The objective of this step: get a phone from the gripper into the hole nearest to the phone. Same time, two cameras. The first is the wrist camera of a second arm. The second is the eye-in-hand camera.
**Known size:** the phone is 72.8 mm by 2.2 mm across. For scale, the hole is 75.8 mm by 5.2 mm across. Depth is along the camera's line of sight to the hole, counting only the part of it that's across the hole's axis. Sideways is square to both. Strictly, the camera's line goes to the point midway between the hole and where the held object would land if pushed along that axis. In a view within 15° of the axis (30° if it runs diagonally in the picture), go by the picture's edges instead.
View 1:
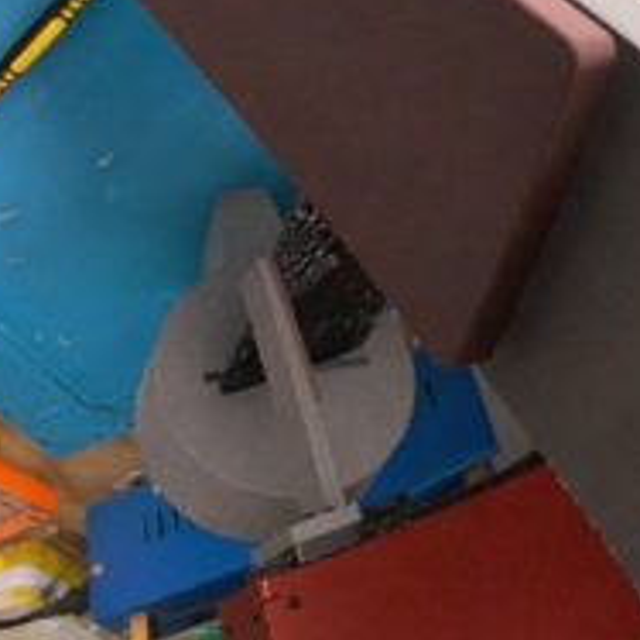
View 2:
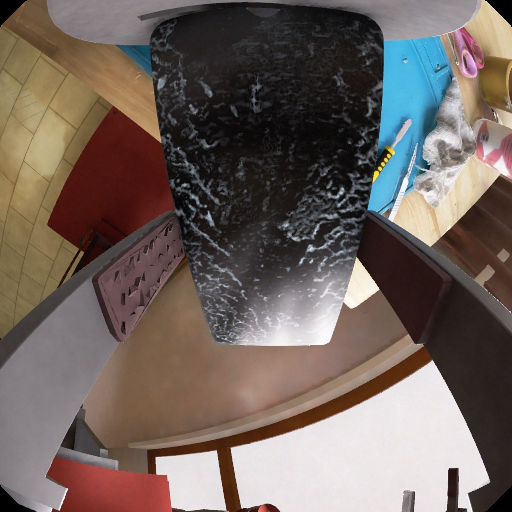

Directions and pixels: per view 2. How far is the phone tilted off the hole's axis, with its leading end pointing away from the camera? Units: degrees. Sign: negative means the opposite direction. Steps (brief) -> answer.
Leading end at (264, 6)
50 mm back along its center line: (270, 152)
If it were straight, that would be at (269, 152)
The difference has a component of 0.6 px closer to the camera
At about 0.7 px/mm, that's 0.6 / 0.7 = 0.9 mm
Its rear end leans asin(0.9 / 50) = 1° that way, so its leading end points farther from the camera
=> 1
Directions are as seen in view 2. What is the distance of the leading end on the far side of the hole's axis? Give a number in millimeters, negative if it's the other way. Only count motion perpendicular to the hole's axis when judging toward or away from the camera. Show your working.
View 2: leading end at (264, 6), hole at (265, 5)
View 1: leading end at (290, 371), hole at (287, 369)
Let g be the gap along the axis, d the offset away from view 2's camera, and s the offset to the right in view 2
s ≈ -0.2 mm
In view 2 it looks 0.3 mm out along the axis: 0.93 g + 0.37 d = 0.3
In view 1 it looks 1.6 mm across the axis (right is positive): -0.73 d - 0.68 s = 1.6
Solving: g = 1.1 mm, d = -2.0 mm
=> -2.0
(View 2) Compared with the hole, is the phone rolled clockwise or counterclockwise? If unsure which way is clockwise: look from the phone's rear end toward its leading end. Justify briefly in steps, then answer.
Across its leading end, its midline runs from (159, 22) to (371, 16)
Matched to the hole, that would run from (152, 16) to (360, 21)
So it's rolled about 13° counterclockwise
=> counterclockwise
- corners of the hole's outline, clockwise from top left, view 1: (202, 373), (366, 354), (369, 365), (204, 383)
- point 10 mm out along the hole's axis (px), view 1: (294, 356)
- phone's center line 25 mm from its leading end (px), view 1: (307, 338)
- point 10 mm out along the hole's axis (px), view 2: (266, 31)
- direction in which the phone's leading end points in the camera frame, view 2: [-0.04, -0.79, -0.61]
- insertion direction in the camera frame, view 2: [-0.04, -0.78, -0.62]
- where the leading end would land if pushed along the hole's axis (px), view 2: (264, 3)
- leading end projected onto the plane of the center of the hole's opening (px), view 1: (289, 373)
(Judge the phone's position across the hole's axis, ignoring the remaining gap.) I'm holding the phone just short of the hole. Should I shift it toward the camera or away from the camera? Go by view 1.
I should shift it away from the camera.
